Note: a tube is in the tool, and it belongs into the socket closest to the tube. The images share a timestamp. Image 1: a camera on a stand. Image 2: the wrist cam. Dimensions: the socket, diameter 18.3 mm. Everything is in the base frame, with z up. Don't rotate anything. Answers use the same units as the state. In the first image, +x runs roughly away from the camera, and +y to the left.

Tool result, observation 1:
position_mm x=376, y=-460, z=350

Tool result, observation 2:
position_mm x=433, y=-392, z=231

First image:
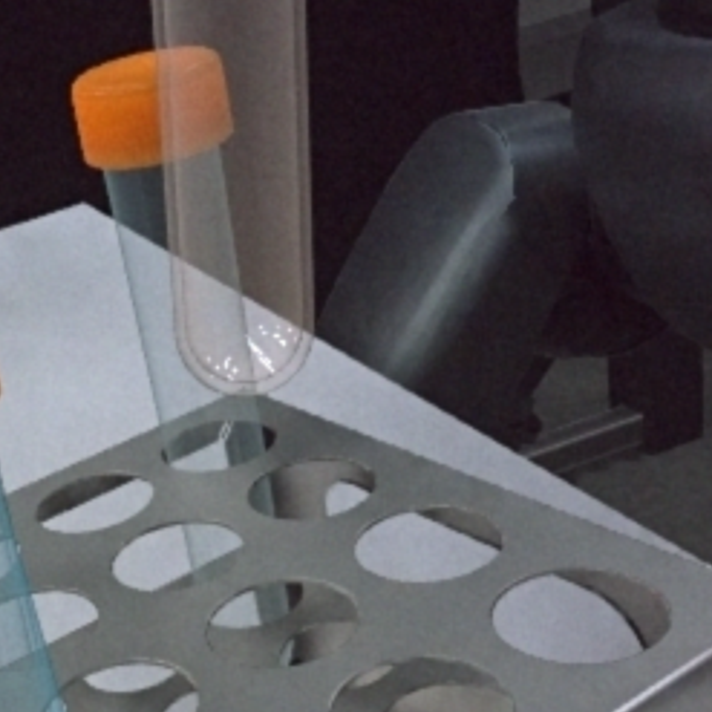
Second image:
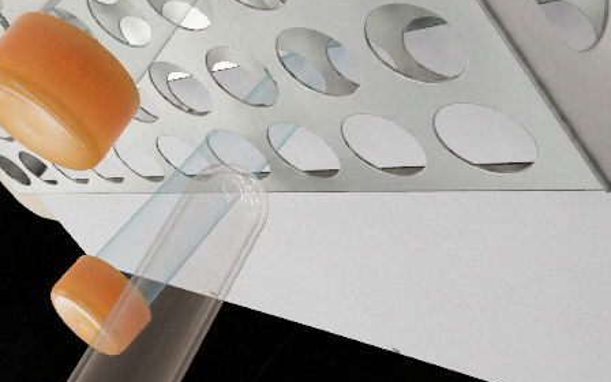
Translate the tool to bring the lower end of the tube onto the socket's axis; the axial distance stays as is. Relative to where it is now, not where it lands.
x=0, y=0, z=0

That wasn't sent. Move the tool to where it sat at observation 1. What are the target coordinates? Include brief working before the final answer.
Now at x=433, y=-392, z=231
Move by x=-57, y=-68, z=119
x: 433 - 57 = 376
y: -392 - 68 = -460
z: 231 + 119 = 350
=> x=376, y=-460, z=350
